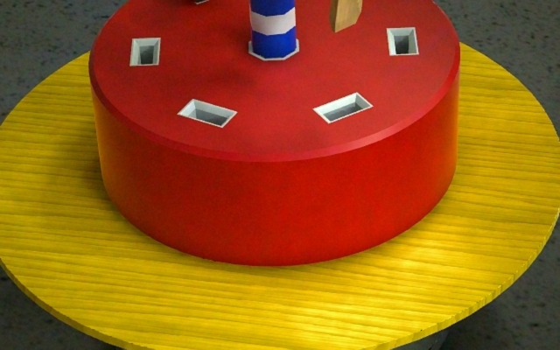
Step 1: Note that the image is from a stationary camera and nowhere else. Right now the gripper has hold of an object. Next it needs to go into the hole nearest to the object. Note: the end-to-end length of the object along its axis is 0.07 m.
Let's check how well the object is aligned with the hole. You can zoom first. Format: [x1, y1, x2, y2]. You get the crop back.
[260, 0, 440, 180]
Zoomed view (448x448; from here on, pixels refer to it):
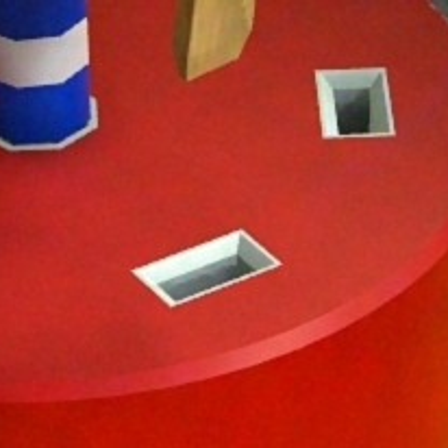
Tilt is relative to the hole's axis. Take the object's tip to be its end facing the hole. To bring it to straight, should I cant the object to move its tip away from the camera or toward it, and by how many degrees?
Tip toward the camera, 3°
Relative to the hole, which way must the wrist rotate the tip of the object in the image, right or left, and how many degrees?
Right, 6 degrees
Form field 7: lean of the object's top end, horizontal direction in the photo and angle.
Right, 6°
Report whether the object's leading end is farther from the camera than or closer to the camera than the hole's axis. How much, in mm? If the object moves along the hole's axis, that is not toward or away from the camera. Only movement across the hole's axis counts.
0 mm
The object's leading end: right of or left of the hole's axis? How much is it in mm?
1 mm right
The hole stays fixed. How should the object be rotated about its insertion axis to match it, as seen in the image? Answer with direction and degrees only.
clockwise 10 degrees
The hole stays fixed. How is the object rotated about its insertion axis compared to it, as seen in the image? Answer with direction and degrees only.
counterclockwise 10 degrees
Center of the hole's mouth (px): [206, 267]
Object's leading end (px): [208, 68]
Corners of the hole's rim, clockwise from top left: [145, 272], [238, 237], [268, 263], [174, 299]
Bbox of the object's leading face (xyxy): [175, 52, 240, 84]
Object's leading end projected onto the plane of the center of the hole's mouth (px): [211, 265]
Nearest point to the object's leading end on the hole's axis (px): [202, 70]
